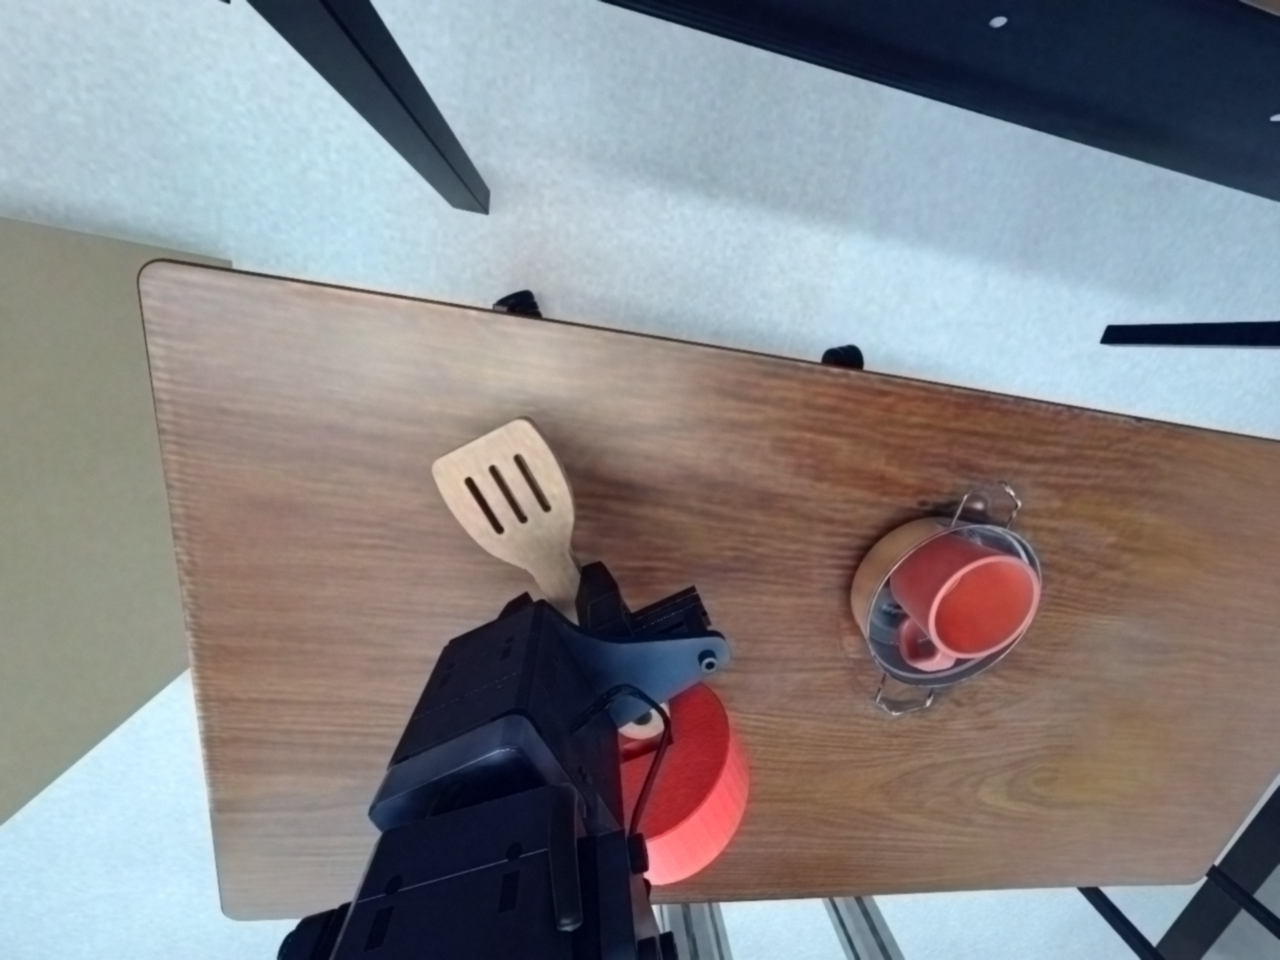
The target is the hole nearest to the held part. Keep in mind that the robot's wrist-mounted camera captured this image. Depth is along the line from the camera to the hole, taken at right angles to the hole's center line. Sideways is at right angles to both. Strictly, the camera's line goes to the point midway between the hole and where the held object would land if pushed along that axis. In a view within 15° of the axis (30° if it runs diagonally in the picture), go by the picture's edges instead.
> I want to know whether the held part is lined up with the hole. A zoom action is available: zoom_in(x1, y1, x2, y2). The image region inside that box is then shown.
zoom_in(580, 670, 720, 810)
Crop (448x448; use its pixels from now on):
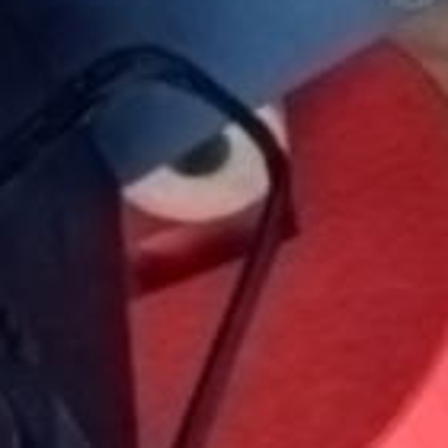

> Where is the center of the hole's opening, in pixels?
(209, 242)

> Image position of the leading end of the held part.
(232, 193)

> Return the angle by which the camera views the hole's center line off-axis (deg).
44°

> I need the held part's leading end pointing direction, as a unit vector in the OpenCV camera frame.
[0.41, 0.85, 0.32]

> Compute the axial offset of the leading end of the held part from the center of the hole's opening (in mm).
4.7 mm

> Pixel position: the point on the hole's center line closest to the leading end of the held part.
(196, 220)

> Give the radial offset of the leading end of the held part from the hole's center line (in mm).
6.2 mm
